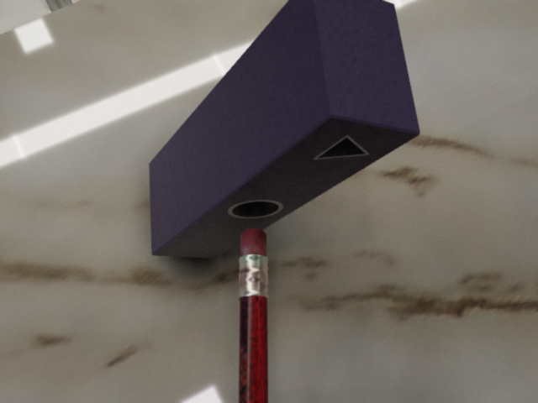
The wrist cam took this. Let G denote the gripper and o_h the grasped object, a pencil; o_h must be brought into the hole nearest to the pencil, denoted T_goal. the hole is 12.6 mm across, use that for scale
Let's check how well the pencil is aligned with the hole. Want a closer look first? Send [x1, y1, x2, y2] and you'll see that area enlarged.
[160, 150, 370, 360]
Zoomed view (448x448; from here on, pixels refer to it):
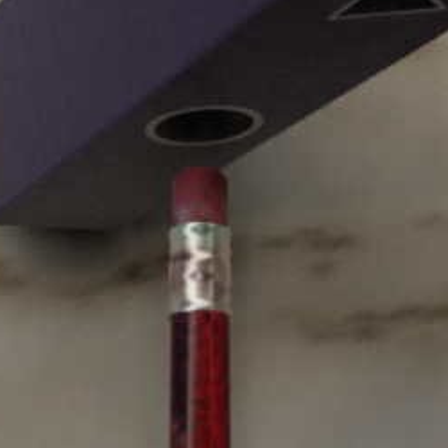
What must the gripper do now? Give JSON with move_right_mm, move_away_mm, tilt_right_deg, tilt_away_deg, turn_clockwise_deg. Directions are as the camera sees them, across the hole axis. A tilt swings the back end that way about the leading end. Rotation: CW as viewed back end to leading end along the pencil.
{"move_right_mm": 1.1, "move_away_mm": -8.1, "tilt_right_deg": 5, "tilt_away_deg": 5, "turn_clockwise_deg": 0}
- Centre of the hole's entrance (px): (204, 126)
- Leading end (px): (200, 174)
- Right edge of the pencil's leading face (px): (227, 174)
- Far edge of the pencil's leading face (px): (201, 184)
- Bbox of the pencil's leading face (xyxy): [172, 164, 227, 184]
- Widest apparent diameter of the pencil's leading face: 55 px
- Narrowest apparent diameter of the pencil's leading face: 20 px
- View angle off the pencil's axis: 69°
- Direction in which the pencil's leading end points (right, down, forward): [-0.01, -0.91, 0.41]
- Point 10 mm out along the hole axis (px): (211, 202)
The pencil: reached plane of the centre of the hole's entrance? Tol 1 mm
No
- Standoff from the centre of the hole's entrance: 3.8 mm
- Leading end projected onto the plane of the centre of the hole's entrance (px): (197, 146)
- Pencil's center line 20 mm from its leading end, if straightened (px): (213, 325)
